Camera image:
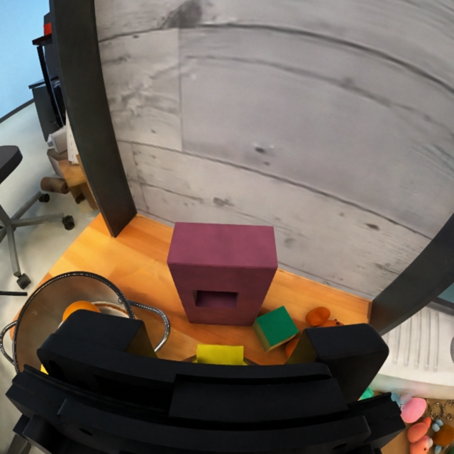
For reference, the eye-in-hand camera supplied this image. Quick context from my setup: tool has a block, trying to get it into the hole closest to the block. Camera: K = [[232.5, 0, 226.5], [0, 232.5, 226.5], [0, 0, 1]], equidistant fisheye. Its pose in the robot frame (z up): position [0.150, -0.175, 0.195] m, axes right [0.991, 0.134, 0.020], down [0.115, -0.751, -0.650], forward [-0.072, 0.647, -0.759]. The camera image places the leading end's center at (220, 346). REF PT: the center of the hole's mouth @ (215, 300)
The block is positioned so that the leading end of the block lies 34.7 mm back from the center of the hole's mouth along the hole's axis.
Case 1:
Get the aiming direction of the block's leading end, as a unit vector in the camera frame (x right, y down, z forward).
[0.04, -0.83, 0.56]

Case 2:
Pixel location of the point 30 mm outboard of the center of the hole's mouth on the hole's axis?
(213, 339)

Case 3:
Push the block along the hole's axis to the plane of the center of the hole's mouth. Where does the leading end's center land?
(223, 301)

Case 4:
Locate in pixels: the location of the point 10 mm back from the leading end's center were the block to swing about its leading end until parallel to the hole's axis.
(220, 360)

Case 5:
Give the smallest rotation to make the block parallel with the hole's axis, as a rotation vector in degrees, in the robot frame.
[-6, -1, 0]

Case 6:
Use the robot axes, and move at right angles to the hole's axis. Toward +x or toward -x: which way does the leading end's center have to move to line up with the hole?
-x

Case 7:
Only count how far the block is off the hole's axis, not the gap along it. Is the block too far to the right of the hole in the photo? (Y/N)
Y

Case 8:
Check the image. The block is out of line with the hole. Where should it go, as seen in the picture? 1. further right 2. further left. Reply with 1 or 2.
2

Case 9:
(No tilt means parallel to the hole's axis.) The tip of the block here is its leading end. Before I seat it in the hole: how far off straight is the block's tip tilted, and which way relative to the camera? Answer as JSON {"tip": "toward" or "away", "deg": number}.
{"tip": "toward", "deg": 6}

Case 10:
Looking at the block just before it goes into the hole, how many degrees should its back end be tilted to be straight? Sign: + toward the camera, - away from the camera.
+6°

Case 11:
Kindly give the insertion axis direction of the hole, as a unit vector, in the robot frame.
[-0.10, 0.99, 0.00]

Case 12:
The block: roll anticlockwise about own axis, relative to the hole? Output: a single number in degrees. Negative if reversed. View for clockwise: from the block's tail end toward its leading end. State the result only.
1

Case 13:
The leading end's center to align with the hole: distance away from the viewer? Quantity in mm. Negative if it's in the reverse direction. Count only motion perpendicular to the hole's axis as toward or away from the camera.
-2.3

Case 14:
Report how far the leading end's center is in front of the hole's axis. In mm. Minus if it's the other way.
-2.3
